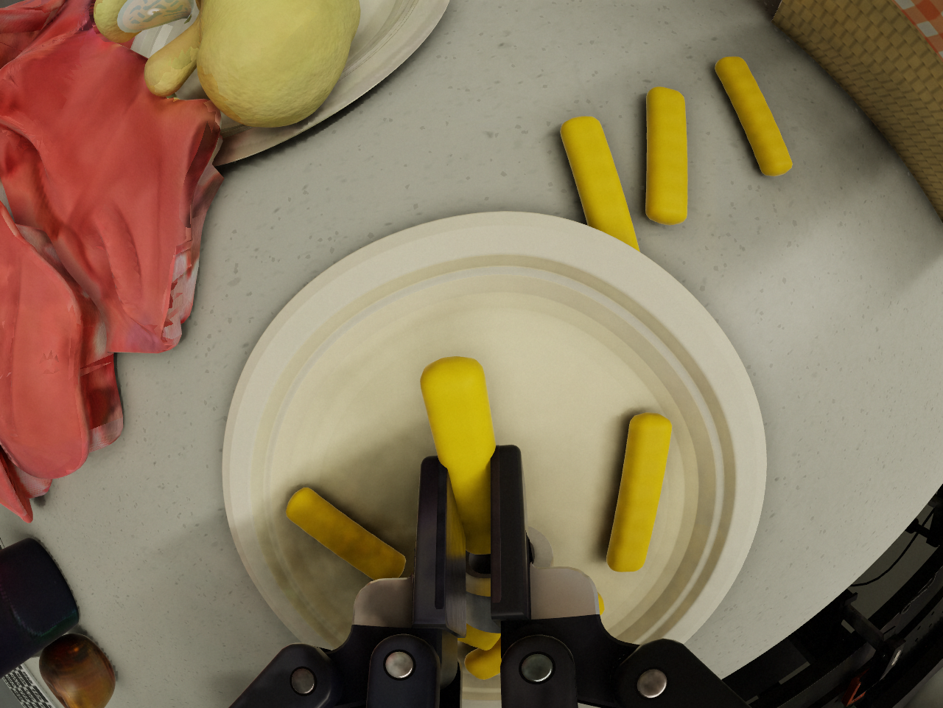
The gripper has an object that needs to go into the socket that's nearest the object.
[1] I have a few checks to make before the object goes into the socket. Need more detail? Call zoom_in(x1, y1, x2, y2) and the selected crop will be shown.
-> zoom_in(380, 410, 610, 640)
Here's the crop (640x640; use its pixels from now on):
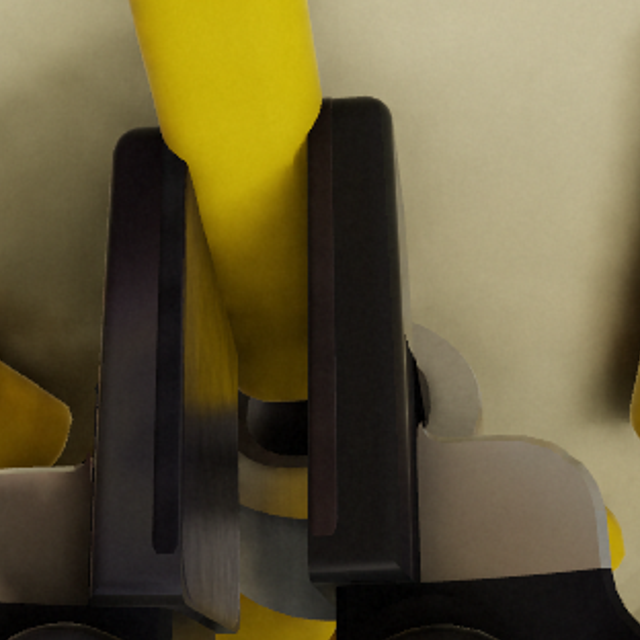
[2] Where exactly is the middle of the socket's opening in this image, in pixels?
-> (328, 406)
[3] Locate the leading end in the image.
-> (298, 376)
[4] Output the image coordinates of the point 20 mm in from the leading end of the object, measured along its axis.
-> (267, 232)
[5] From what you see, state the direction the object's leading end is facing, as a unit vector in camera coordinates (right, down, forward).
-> [0.15, 0.89, 0.42]
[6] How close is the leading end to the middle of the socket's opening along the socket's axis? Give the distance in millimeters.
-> 5 mm
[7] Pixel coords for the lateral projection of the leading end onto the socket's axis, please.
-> (323, 370)
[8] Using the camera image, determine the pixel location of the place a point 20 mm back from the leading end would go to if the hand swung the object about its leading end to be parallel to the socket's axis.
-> (270, 210)
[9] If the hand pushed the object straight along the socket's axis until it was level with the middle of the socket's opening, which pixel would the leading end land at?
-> (304, 412)
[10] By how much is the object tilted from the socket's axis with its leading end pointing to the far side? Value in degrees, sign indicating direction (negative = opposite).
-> 8
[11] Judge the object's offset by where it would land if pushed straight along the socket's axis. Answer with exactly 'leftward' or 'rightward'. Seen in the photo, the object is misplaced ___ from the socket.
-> leftward
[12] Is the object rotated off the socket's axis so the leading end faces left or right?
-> right
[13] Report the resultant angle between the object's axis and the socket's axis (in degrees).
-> 8
